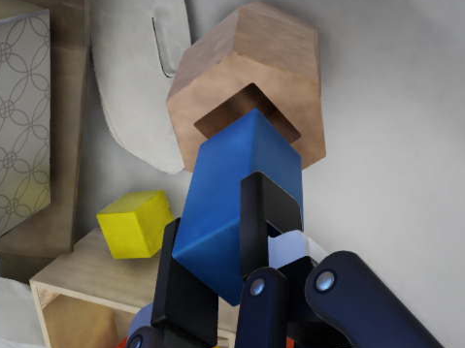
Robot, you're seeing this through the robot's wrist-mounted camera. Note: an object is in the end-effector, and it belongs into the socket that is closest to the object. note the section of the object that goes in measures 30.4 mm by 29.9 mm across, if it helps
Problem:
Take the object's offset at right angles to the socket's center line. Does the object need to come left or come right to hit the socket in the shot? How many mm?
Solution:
Left, 1.9 mm

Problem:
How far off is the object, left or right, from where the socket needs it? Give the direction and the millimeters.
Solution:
1.9 mm right

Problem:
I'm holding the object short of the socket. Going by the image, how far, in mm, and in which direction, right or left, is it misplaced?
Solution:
1.9 mm, right

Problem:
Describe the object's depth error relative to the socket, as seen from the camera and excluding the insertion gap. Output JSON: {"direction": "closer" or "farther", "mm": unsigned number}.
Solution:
{"direction": "farther", "mm": 8.9}

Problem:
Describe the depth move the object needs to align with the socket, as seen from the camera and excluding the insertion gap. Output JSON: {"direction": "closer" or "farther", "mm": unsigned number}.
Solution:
{"direction": "closer", "mm": 8.9}
